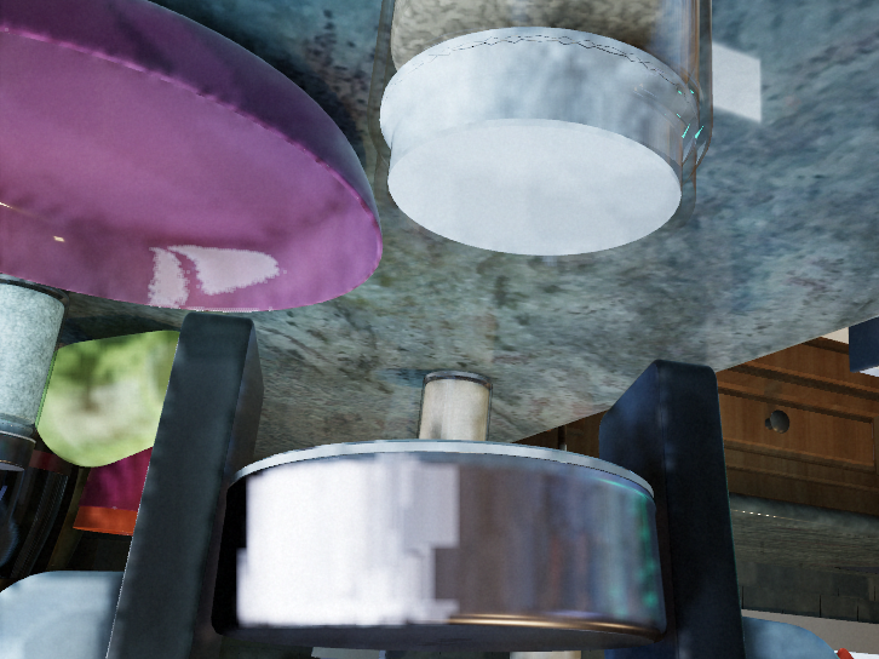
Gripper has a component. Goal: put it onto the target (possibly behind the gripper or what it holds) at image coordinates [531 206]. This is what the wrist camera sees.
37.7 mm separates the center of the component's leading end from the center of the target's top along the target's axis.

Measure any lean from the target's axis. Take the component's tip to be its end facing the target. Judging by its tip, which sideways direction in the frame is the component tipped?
Left
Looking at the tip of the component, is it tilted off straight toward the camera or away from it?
Away
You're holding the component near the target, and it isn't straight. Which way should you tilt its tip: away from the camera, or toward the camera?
toward
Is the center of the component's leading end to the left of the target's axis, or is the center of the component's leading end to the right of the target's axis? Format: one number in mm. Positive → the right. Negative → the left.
-7.3
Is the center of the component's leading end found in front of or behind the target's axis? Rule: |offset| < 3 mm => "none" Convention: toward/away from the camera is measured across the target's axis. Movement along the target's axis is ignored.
in front
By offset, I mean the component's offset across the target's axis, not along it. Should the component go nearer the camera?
No
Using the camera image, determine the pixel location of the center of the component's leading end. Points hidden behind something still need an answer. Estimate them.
(441, 496)
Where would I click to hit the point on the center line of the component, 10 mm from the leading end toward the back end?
(438, 594)
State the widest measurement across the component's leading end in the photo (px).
425
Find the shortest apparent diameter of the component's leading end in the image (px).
97
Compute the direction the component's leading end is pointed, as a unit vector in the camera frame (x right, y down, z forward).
[0.01, -0.92, 0.40]
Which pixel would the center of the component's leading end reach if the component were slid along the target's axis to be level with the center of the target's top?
(473, 182)
